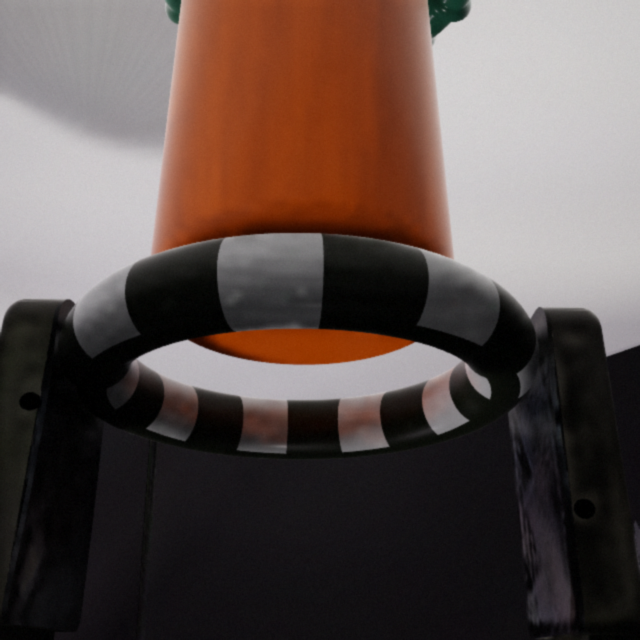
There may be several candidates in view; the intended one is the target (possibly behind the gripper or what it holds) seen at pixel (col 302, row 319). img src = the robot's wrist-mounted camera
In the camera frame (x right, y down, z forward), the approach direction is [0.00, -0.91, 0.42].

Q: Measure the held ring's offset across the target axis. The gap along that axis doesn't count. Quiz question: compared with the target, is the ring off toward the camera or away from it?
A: Away from it

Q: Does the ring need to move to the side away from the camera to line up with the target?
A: No

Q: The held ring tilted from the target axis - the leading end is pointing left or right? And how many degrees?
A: 0 deg

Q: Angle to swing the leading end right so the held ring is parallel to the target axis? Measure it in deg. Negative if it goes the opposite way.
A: 0
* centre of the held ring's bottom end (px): (300, 338)
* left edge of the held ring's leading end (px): (81, 337)
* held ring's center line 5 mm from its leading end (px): (300, 374)
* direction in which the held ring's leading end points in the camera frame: [-0.01, -0.91, 0.42]
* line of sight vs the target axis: 65 deg
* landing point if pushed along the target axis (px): (300, 325)
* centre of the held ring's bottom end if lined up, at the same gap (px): (302, 332)
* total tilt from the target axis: 0 deg
